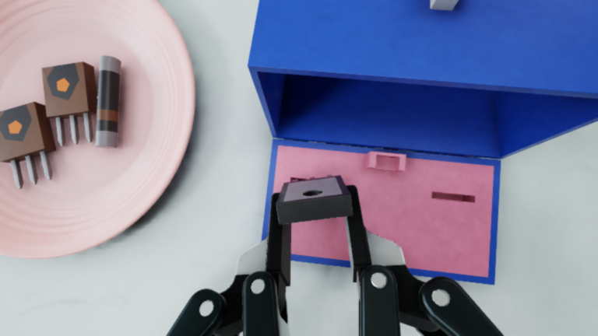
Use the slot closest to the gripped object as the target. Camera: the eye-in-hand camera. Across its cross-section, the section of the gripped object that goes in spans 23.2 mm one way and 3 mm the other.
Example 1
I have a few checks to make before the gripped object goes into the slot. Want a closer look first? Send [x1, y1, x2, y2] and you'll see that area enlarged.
[250, 110, 380, 240]
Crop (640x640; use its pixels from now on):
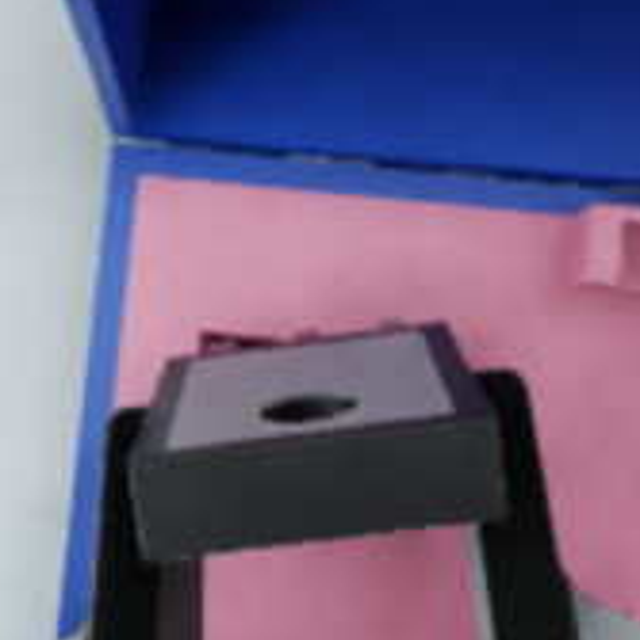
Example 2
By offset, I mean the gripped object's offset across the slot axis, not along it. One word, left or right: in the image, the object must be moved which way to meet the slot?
left
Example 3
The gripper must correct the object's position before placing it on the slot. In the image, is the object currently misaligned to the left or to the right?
To the right
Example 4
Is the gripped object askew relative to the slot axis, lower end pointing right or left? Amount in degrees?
left, 1°
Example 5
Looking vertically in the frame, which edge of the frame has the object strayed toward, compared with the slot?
The top edge
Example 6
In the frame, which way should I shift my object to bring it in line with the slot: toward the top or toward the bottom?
bottom
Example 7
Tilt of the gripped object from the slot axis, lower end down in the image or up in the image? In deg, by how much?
up, 16°
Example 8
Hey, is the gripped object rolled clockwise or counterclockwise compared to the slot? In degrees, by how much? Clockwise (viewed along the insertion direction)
counterclockwise, 14°
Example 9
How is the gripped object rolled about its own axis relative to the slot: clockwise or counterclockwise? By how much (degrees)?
counterclockwise, 14°
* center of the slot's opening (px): (298, 355)
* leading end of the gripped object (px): (307, 334)
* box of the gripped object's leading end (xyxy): [218, 315, 397, 353]
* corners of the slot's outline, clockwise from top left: (199, 328), (400, 349), (397, 383), (195, 362)
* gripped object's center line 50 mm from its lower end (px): (316, 474)
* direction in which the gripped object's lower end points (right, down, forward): [0.03, -0.20, 0.98]
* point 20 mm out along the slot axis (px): (296, 351)
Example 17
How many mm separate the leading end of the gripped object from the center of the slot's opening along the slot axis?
Unclear from nearly end-on: about 0 to 8 mm. A look from the side would help.
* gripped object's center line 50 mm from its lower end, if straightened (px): (307, 311)
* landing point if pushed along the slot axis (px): (307, 335)
